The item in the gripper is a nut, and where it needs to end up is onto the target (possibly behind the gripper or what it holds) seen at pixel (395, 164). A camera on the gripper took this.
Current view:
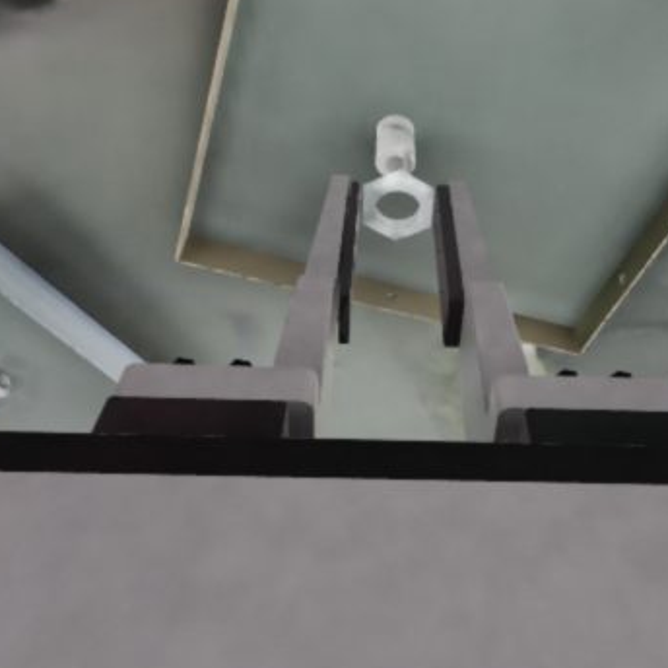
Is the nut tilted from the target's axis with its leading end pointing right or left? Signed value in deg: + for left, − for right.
-1
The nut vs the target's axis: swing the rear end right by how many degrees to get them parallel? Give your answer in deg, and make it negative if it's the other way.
1
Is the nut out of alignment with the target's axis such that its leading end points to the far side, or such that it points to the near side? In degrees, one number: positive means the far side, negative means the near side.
3
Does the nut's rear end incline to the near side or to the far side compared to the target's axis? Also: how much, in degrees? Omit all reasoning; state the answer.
3° to the near side
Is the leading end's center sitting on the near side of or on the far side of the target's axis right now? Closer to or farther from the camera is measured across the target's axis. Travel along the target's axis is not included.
Near side
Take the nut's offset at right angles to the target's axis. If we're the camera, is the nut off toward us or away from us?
toward us
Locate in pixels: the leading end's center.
(397, 201)
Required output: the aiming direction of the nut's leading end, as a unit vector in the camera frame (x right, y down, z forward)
[-0.01, -0.53, 0.85]
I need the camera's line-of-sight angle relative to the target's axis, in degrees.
35
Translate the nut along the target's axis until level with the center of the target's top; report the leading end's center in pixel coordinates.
(397, 156)
